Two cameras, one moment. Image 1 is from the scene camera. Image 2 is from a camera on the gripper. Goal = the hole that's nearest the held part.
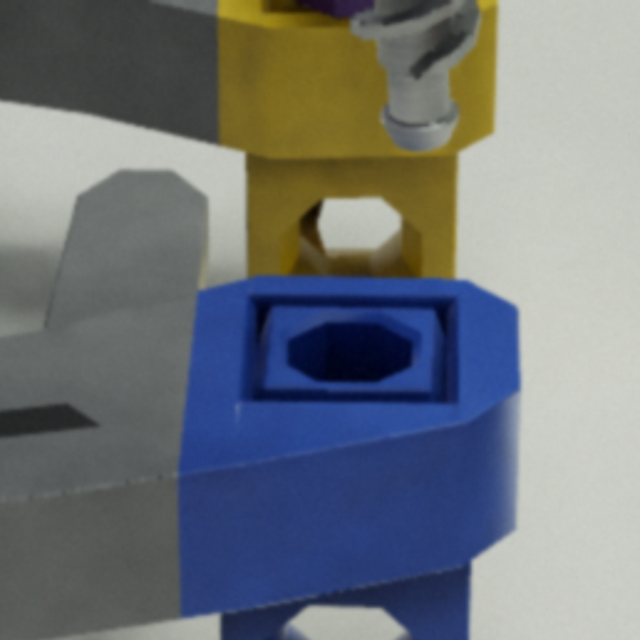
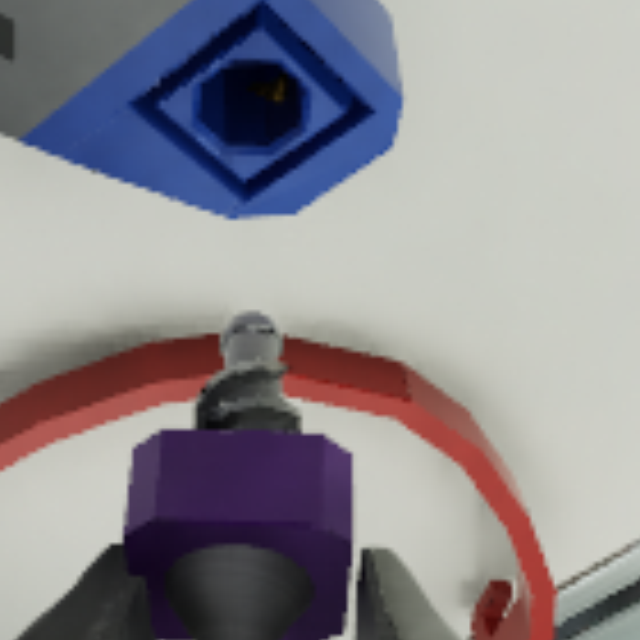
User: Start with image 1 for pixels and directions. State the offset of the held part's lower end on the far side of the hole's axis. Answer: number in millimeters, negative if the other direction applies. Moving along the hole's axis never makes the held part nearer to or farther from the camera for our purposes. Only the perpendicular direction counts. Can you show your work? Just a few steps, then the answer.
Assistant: Image 1: leading end at (421, 139), hole at (349, 346)
Image 2: leading end at (252, 326), hole at (251, 108)
Let g be the gap along the axis, d the offset away from image 1's camera, and s the offset to the right in image 1
s ≈ 6.4 mm
In image 1 it looks 18.5 mm out along the axis: 0.87 g + 0.5 d = 18.5
In image 2 it looks 22.9 mm out along the axis: 0.62 g - 0.5 d + 0.6 s = 22.9
Solving: g = 25.2 mm, d = -6.9 mm
=> -6.9

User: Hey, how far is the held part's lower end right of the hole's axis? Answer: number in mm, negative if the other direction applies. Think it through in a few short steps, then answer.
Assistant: Leading end at (421, 139), hole at (349, 346)
Gap along the axis ≈ 25.2 mm
Pushed straight in, it lands at (417, 382)
Its miss has a component of 67.9 px right
Scale that way ≈ 10.69 px/mm
Offset = 67.9 / 10.69 = 6.4 mm
=> 6.4
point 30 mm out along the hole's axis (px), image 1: (351, 58)
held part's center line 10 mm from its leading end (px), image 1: (416, 40)
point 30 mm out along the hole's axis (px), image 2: (261, 298)
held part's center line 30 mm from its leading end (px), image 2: (240, 552)
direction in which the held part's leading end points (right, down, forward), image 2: [0.04, -0.79, 0.61]
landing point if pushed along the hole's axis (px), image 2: (244, 171)

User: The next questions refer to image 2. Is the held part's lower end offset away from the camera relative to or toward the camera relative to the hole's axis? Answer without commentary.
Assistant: away

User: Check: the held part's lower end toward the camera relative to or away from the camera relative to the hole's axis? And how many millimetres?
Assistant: away, 9.2 mm
